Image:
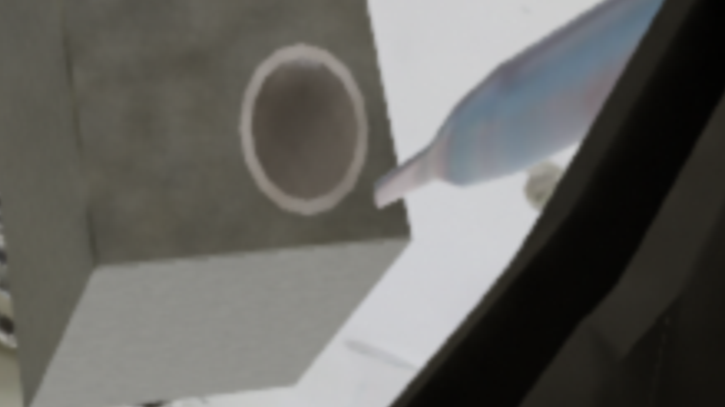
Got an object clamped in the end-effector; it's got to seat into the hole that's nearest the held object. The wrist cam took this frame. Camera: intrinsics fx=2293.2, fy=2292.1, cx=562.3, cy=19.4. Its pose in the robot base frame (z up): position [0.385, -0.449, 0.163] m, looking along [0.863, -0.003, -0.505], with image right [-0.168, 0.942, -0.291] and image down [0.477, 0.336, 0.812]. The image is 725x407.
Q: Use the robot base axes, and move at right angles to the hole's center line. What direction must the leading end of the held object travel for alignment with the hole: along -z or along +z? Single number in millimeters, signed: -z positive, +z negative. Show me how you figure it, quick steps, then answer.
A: Move right ≈ -7.3 mm, along [0.16, 0.94, -0.31]
Move down in the image ≈ -7.1 mm, along [0.05, 0.30, 0.95]
z: -7.3 × -0.31 + -7.1 × 0.95 = -4.5 mm
Answer: 4.5

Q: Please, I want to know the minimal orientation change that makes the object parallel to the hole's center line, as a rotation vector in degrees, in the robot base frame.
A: [-1, -6, 9]

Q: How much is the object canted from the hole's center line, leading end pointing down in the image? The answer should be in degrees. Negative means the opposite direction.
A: -8

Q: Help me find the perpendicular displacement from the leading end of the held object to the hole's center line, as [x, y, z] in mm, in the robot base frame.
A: [-1.5, -9.0, -4.5]

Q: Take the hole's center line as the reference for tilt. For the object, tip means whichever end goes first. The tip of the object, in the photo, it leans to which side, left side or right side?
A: left

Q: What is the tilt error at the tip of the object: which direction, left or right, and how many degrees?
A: Left, 7°

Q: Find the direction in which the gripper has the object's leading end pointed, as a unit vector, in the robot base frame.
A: [0.94, -0.32, -0.10]

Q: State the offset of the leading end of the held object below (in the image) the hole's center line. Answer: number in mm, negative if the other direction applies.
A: 7.1
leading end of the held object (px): (379, 193)
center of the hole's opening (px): (304, 128)
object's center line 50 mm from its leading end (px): (603, 71)
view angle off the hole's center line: 26°
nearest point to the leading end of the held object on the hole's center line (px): (310, 118)
